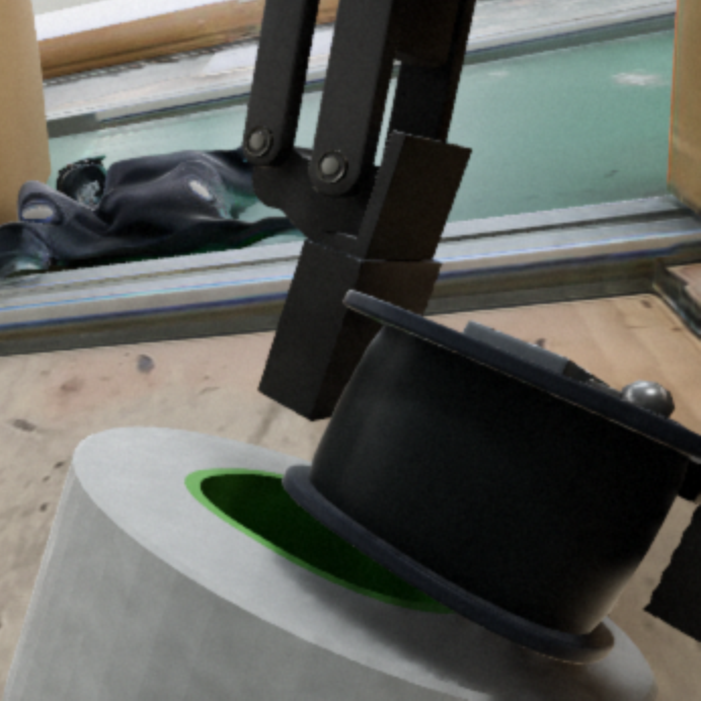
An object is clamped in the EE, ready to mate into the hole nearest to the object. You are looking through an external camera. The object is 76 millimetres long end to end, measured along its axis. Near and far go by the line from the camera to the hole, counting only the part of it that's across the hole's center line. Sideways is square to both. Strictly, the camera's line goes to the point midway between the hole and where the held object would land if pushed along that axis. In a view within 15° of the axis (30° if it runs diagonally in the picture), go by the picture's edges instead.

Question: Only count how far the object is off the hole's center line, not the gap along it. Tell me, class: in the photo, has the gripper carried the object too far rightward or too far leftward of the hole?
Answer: It has carried it too far rightward.

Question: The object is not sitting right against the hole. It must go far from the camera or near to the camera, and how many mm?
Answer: Far from the camera, by 16.3 mm.

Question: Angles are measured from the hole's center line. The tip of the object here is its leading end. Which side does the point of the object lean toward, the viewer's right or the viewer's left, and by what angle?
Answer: The viewer's left, 8°
